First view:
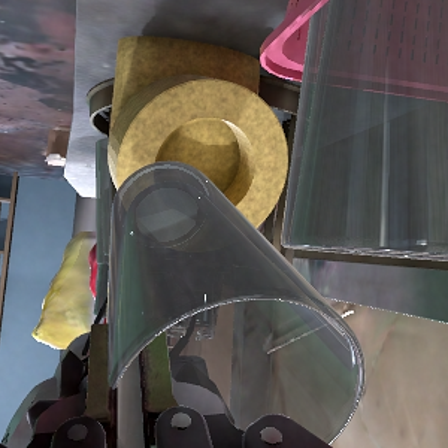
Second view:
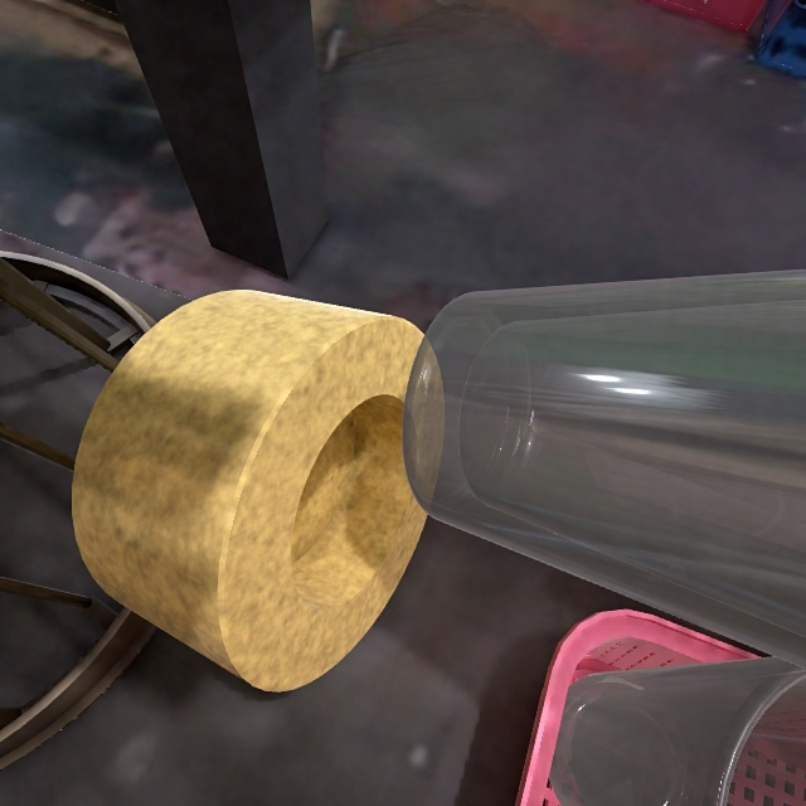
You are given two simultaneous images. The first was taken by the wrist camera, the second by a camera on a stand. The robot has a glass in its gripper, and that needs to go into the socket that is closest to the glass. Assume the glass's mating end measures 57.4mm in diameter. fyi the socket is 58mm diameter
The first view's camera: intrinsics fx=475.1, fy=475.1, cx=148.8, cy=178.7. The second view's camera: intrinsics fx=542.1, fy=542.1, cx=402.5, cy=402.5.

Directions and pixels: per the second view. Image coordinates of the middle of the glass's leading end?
x=461, y=407
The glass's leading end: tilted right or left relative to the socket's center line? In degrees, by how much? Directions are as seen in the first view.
3 deg right
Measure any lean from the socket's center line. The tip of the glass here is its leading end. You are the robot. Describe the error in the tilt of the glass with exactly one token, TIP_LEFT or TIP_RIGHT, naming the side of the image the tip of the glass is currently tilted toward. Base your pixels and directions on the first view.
TIP_RIGHT
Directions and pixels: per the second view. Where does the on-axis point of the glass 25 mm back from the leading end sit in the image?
x=565, y=423
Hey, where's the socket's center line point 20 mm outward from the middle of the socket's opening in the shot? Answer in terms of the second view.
x=431, y=526
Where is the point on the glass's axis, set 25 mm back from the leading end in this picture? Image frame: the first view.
x=173, y=233
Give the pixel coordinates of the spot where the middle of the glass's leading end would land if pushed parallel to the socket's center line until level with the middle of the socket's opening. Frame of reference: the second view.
x=383, y=387
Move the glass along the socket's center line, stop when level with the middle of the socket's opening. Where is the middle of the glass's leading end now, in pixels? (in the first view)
x=155, y=196
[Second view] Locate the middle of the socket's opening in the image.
x=364, y=501
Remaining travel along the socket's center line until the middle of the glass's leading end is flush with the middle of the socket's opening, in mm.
22 mm
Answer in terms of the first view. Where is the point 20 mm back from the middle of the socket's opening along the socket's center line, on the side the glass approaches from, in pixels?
x=217, y=179
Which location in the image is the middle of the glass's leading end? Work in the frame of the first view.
x=164, y=209
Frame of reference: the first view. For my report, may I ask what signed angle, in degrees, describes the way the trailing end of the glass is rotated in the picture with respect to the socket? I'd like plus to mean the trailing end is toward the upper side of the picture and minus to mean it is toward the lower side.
-7°
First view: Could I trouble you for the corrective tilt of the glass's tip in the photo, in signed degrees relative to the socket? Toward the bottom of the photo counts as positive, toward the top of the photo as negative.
+7°
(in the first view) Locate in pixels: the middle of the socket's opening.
x=205, y=170
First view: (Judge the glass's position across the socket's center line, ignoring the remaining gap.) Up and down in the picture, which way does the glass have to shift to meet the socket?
Up
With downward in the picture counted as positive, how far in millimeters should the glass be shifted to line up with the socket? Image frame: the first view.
-14 mm
